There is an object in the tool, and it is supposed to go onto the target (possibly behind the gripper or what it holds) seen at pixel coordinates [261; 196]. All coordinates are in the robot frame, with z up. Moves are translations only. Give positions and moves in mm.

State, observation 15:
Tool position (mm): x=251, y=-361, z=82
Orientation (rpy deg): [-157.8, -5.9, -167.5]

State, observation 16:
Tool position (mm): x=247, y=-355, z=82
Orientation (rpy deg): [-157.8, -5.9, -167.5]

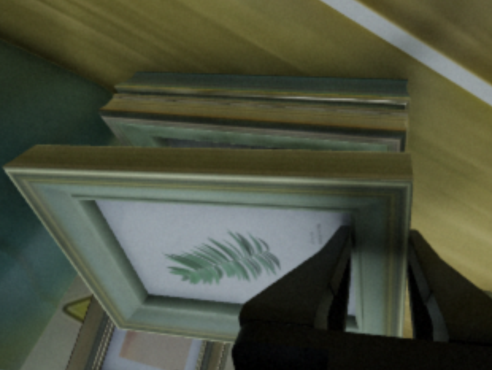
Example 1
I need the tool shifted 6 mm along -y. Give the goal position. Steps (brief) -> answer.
Now at x=247, y=-355, z=82
Move by x=0, y=-6, z=0
x: 247 + 0 = 247
y: -355 - 6 = -361
z: 82 + 0 = 82
Answer: x=247, y=-361, z=82
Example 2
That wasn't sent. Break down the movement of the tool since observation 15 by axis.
x=-4, y=6, z=0
